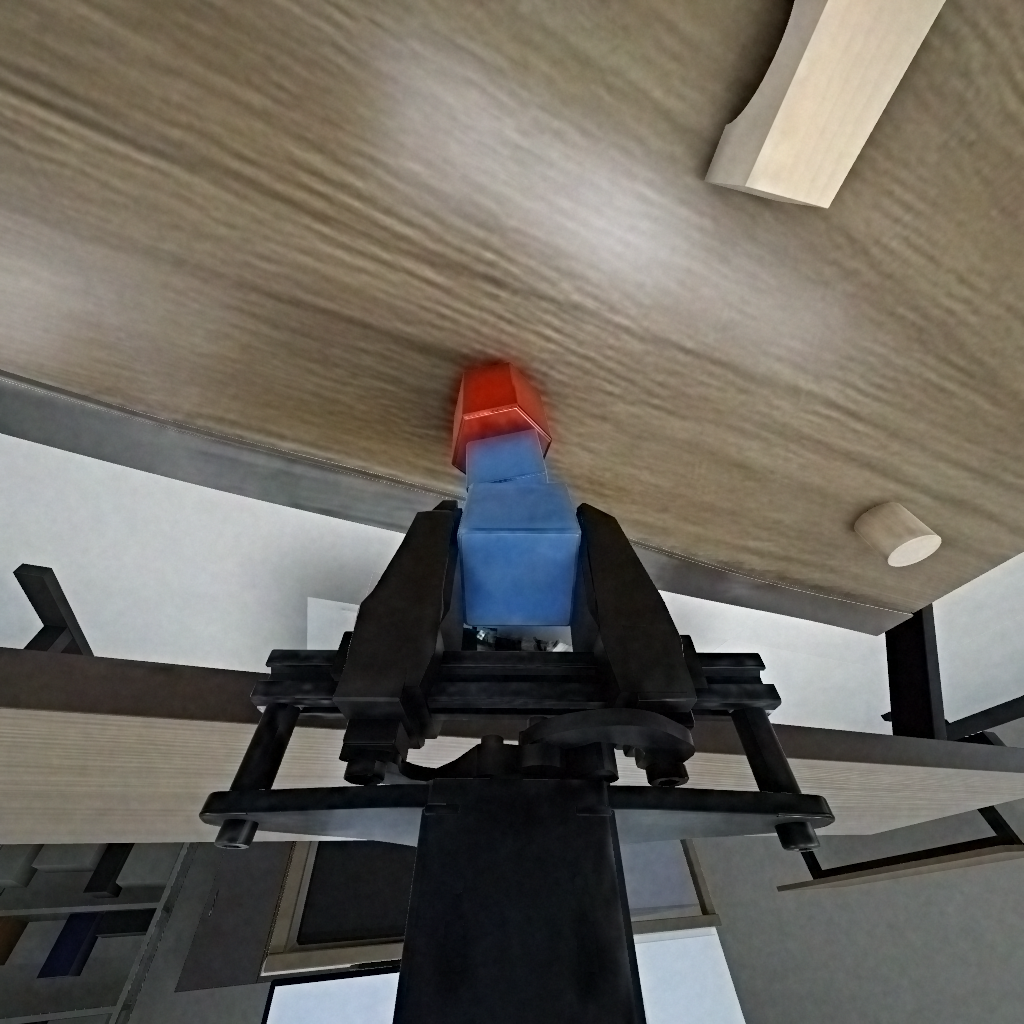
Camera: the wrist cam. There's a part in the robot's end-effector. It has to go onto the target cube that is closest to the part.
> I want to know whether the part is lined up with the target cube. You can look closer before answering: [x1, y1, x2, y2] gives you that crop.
[390, 390, 690, 690]
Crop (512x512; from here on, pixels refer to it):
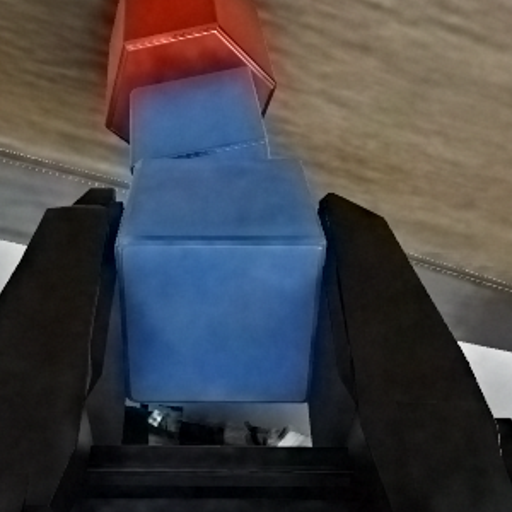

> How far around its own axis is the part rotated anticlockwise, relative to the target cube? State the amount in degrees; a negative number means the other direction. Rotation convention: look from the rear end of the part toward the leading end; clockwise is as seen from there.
-11

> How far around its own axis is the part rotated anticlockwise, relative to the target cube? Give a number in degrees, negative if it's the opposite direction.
-11

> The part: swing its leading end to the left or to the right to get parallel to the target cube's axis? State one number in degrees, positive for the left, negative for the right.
3

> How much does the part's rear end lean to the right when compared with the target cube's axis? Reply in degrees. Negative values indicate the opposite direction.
-3

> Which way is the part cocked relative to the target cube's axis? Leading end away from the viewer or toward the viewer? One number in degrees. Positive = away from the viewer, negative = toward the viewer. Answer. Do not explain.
16

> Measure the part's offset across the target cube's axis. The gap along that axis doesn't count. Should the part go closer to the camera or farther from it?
Farther

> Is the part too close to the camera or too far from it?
Too close
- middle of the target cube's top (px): (210, 207)
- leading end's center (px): (217, 232)
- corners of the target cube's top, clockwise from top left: (126, 165), (268, 138), (284, 244), (161, 267)
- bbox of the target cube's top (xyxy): [126, 138, 284, 267]
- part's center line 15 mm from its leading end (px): (218, 275)
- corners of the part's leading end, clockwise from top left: (134, 157), (301, 158), (292, 300), (141, 299)
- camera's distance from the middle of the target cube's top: 14.3 cm
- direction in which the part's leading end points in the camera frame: [0.00, -0.44, 0.90]
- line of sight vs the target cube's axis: 42°
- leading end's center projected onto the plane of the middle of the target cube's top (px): (210, 177)
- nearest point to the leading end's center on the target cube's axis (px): (216, 263)
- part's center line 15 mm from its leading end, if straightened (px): (224, 294)
